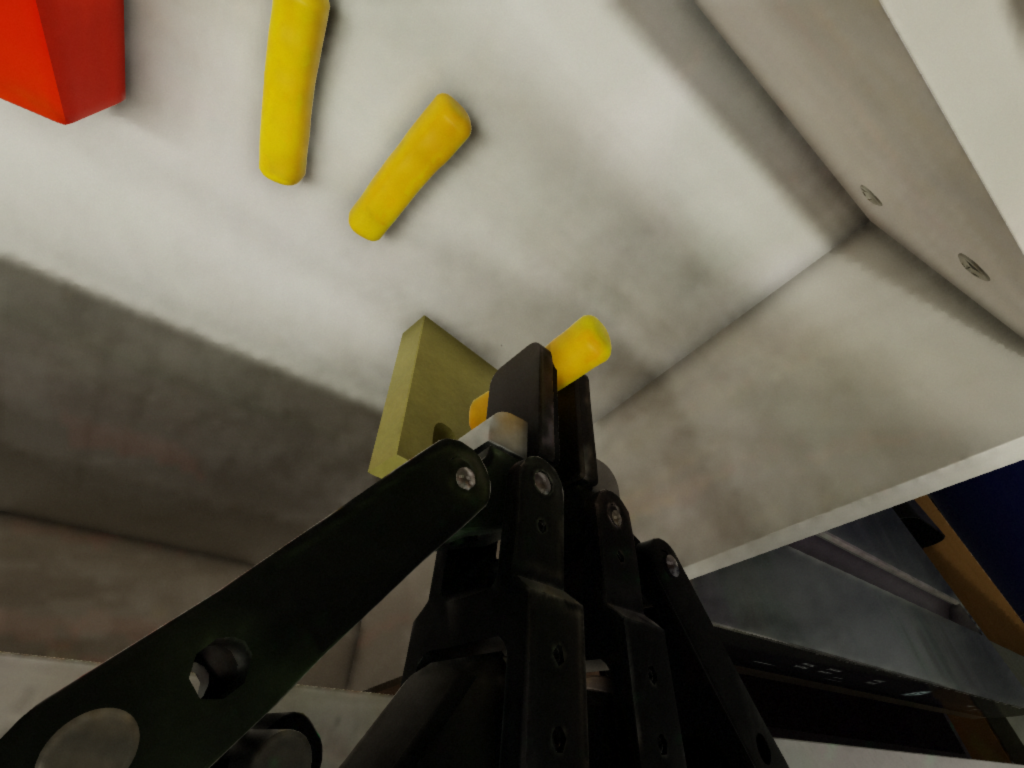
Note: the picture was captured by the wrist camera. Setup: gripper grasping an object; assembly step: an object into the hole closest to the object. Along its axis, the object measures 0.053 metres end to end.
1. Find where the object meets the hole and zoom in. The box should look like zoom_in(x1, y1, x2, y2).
zoom_in(290, 270, 630, 610)
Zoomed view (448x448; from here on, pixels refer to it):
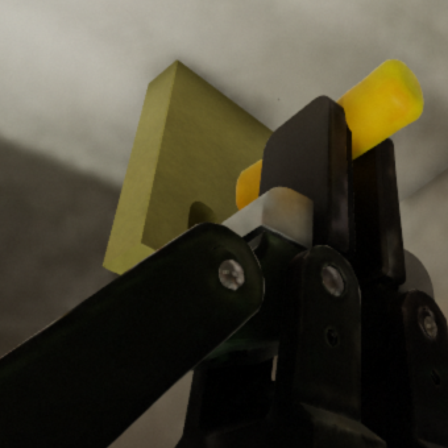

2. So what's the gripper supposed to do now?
Swing the object's tail end 3° toward the bottom of the picture and 5° to the far side, pivoting on its leading end. Shift the object 9.5 mm to the far side. Then push it straight in.

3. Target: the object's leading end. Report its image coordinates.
(245, 201)

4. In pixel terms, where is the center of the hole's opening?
(203, 228)

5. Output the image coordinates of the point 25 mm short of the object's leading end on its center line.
(314, 152)

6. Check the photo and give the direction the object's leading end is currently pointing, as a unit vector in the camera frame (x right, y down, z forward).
[-0.67, 0.50, 0.55]

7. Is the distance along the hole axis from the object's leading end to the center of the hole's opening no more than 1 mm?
no

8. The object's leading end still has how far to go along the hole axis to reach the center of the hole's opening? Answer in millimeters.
23.9 mm

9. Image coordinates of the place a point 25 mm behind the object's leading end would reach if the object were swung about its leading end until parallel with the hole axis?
(322, 155)

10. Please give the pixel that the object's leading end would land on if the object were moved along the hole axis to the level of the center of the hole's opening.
(183, 239)
